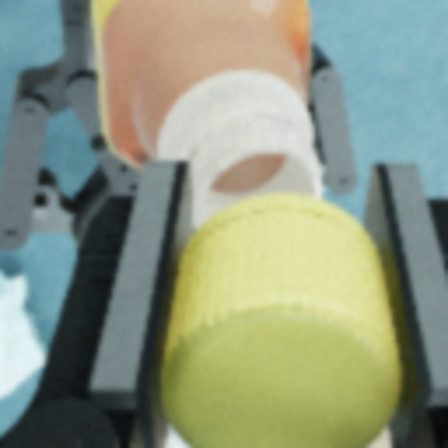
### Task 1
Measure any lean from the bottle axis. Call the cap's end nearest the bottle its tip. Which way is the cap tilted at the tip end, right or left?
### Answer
Right
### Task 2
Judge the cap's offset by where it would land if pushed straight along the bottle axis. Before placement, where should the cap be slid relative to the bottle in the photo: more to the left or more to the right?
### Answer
It should be slid more to the right.
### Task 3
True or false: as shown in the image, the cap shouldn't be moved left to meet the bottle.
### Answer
True
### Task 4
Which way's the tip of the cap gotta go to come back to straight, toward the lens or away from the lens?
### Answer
Toward
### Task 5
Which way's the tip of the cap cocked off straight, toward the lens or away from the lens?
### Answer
Away
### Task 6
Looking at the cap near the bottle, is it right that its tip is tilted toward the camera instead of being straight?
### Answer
No
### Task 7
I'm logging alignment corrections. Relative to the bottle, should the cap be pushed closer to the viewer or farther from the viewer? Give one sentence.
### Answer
It should be pushed farther from the viewer.
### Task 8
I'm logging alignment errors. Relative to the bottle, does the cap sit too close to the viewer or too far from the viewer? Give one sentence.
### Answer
It sits too close to the viewer.
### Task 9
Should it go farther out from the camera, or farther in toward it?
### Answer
Farther out from the camera, 5.0 mm.
